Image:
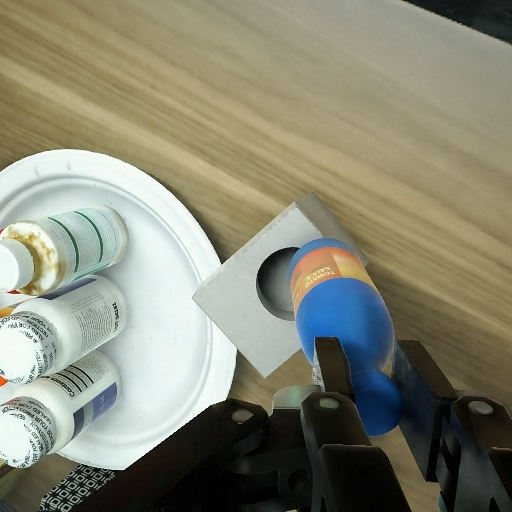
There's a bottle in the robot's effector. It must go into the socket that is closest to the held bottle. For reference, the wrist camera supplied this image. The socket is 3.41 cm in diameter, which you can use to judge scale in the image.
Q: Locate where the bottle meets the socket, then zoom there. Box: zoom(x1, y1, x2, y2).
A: zoom(240, 140, 480, 380)
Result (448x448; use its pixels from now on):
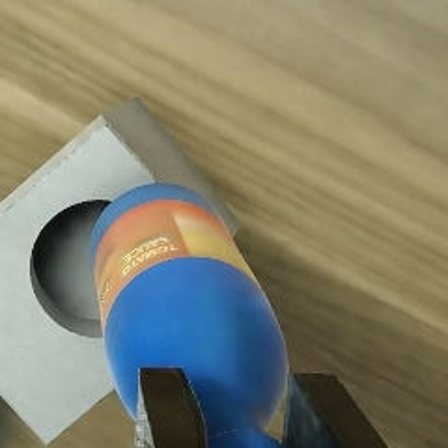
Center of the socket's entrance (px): (99, 269)
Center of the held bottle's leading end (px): (158, 247)
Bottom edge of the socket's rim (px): (99, 338)
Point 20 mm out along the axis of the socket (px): (102, 286)
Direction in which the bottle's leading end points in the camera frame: [-0.01, -0.31, 0.95]

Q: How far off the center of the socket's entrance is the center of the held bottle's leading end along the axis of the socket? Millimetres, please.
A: Hard to tell from nearly end-on: probably 0 to 25 mm. A side view would help.
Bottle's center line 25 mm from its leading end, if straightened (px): (168, 268)
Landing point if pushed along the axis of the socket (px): (157, 244)

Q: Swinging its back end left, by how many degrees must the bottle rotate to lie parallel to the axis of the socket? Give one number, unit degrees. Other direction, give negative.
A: 2

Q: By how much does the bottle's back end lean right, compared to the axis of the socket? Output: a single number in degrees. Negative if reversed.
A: 2

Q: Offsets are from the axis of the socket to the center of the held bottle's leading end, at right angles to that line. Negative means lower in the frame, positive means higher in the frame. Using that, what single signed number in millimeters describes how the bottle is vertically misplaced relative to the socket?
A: +6 mm

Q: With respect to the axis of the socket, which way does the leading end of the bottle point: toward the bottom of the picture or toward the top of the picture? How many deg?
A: 10° up

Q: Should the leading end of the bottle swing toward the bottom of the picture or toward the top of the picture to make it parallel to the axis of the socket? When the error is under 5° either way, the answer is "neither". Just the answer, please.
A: Down
